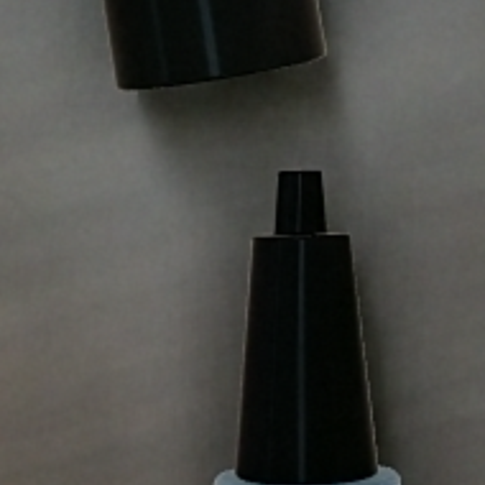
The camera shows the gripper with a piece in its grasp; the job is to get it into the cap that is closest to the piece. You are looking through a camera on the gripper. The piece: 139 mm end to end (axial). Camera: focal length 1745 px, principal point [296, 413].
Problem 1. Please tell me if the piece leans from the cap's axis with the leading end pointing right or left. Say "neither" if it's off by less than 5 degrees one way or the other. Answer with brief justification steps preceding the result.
Leading end at [299, 170]
20 mm back along its center line: [305, 416]
If it were straight, that would be at [337, 408]
The difference has a component of 33.0 px left
At about 12.07 px/mm, that's 33.0 / 12.07 = 2.7 mm
Its rear end leans asin(2.7 / 20) = 8° that way, so its leading end points right
Answer: right
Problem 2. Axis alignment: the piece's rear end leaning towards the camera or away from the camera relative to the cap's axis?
towards
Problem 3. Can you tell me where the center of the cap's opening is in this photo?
[222, 73]
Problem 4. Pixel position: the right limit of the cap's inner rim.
[312, 58]
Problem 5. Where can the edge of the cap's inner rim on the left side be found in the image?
[131, 87]
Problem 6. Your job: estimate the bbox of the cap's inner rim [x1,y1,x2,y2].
[132, 57, 312, 89]
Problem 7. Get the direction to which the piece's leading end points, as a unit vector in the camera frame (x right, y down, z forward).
[-0.02, -0.99, -0.13]
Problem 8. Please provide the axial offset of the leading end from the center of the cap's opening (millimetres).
8.8 mm
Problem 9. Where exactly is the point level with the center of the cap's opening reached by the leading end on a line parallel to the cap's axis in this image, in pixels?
[282, 61]
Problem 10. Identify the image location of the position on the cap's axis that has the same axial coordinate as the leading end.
[240, 183]
